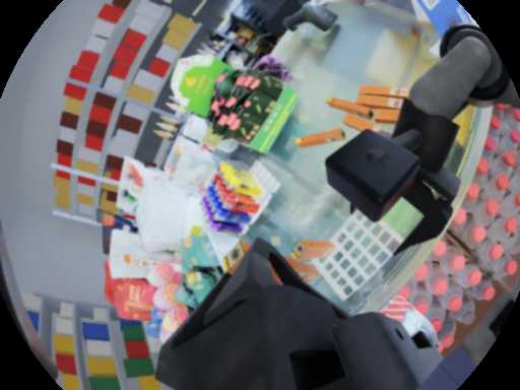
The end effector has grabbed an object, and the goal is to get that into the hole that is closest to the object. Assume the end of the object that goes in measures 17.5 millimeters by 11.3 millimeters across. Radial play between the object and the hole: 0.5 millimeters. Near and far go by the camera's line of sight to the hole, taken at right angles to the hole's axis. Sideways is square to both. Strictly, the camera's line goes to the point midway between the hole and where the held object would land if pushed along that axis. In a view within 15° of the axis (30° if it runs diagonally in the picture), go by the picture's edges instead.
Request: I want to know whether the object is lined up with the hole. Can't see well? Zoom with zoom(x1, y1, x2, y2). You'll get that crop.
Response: zoom(220, 180, 370, 330)
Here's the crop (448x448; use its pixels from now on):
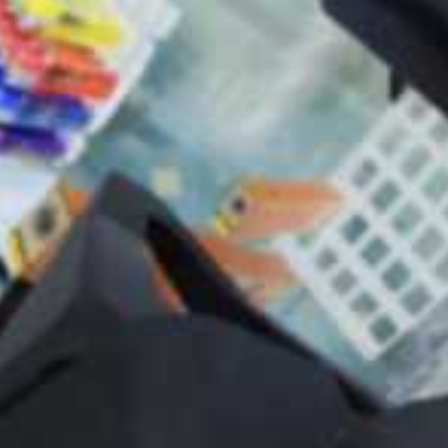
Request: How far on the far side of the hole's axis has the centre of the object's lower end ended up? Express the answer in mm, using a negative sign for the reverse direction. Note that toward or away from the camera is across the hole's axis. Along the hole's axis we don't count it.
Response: -1
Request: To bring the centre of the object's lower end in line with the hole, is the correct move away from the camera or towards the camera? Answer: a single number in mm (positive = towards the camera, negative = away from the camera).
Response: -1
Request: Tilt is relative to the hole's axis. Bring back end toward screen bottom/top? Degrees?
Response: Toward screen bottom, 12.7°
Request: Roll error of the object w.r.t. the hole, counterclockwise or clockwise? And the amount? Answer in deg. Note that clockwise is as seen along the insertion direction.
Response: 1.2° clockwise
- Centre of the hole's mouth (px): [366, 254]
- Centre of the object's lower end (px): [265, 287]
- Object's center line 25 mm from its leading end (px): [215, 276]
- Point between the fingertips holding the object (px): [104, 217]
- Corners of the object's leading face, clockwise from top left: [234, 290], [278, 253], [298, 284], [251, 320]
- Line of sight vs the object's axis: 31.0°
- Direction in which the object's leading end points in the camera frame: [0.69, 0.43, 0.58]
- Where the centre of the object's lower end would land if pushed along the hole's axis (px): [370, 260]
